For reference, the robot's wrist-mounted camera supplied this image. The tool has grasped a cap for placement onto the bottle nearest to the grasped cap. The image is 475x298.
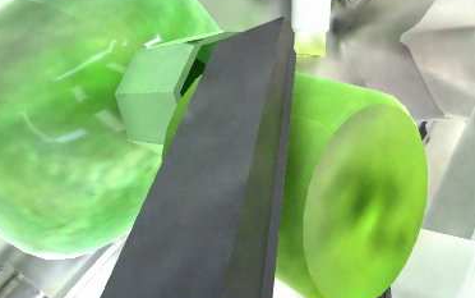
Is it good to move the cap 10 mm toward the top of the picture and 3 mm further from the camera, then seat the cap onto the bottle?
No. Tilt the cap's rear end 6 degrees toward the top of the picture and 2 degrees nearer to the camera, pivoting on its leading end. Then make that move, and guide it straight on.
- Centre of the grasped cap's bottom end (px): [242, 147]
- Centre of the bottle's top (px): [238, 96]
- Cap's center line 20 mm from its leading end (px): [314, 168]
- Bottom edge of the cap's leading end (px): [229, 240]
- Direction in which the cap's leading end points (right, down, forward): [-0.70, -0.07, 0.71]
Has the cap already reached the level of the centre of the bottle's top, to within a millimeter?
No
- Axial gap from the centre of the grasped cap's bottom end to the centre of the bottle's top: 7 mm
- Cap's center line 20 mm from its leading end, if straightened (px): [313, 155]
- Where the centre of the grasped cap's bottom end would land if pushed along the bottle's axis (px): [221, 144]
